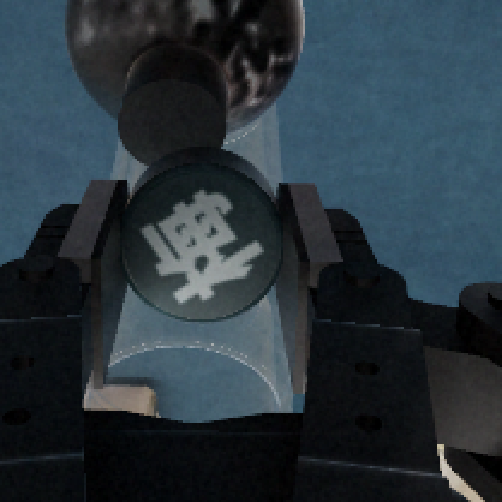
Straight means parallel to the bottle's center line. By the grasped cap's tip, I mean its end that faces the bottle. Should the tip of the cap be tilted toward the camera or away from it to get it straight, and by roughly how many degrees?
Toward the camera, 20.8°

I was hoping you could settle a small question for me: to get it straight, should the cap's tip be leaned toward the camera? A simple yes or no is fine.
Yes

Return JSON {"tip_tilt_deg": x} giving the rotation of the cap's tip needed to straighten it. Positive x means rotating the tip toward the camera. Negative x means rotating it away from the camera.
{"tip_tilt_deg": 20.8}

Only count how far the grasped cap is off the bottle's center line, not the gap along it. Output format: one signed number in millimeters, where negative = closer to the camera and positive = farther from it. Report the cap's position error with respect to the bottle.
3

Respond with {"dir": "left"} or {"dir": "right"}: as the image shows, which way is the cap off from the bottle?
{"dir": "right"}

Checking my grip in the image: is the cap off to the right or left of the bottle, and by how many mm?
Right, 8 mm
